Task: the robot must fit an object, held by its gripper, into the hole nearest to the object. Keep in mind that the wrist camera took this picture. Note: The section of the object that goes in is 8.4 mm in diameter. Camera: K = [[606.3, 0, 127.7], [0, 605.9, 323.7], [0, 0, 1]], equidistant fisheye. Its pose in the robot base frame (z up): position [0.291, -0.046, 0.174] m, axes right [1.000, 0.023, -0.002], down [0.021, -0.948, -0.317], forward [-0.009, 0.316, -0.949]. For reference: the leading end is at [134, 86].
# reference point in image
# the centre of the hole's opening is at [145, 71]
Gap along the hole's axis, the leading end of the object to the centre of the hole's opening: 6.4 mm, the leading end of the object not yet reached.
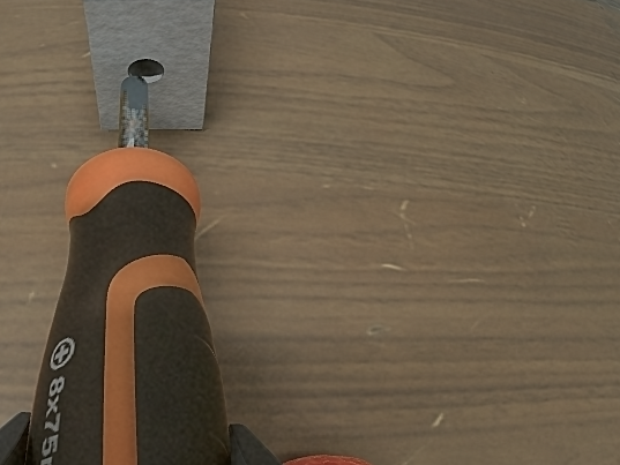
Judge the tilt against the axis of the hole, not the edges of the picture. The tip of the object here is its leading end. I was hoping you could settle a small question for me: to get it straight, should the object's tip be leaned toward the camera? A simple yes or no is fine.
Yes

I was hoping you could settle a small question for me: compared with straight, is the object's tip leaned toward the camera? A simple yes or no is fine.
No
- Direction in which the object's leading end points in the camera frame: [0.01, -0.82, 0.57]
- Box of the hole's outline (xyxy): [127, 58, 164, 82]

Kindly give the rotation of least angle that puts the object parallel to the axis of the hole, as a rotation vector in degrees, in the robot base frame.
[16, 0, 0]

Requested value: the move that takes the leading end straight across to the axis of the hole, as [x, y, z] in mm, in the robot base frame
[3.5, 0.0, 0.2]
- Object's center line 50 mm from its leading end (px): [133, 197]
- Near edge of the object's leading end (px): [134, 75]

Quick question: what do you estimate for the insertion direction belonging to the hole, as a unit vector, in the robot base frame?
[-0.01, 1.00, 0.00]
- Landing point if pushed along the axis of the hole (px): [134, 71]
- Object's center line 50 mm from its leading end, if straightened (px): [133, 230]
